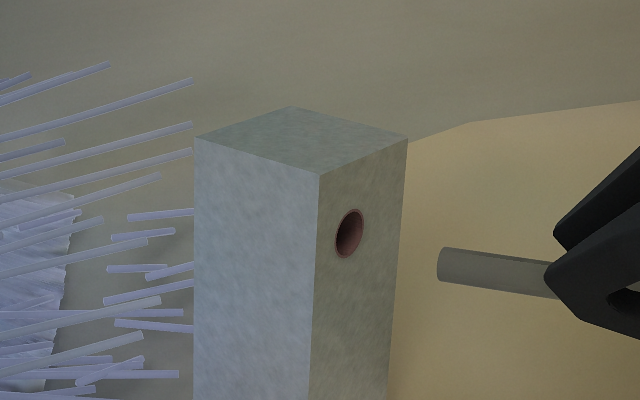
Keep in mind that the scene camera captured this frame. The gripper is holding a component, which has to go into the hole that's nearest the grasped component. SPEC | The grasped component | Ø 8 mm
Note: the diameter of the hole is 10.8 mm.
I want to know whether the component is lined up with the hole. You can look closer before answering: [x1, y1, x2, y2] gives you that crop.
[240, 30, 610, 400]
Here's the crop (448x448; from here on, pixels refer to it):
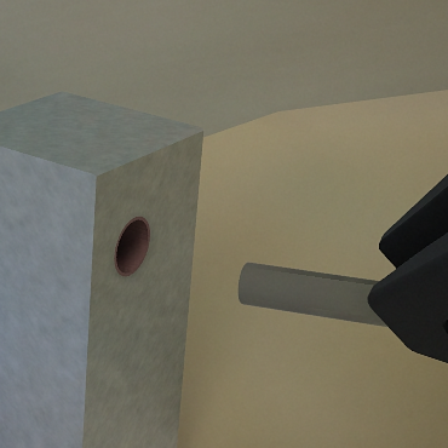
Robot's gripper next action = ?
Tilt the component's tail end 10° down in the image and 9° closer to the camera, pivoting on its leading end. Shift the component 3.3 mm closer to the camera. Then guide it straight in.
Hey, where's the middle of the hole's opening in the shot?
(132, 246)
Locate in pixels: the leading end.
(243, 282)
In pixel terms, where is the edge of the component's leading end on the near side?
(238, 280)
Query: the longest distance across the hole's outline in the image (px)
55
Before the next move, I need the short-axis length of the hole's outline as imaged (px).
28
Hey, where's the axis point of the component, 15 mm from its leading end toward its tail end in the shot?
(322, 294)
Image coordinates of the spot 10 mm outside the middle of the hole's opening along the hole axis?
(175, 260)
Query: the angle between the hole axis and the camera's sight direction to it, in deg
60
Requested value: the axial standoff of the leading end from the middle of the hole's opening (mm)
23.5
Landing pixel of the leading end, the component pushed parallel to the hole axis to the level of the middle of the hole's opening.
(140, 248)
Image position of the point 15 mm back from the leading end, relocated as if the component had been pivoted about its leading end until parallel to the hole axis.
(315, 306)
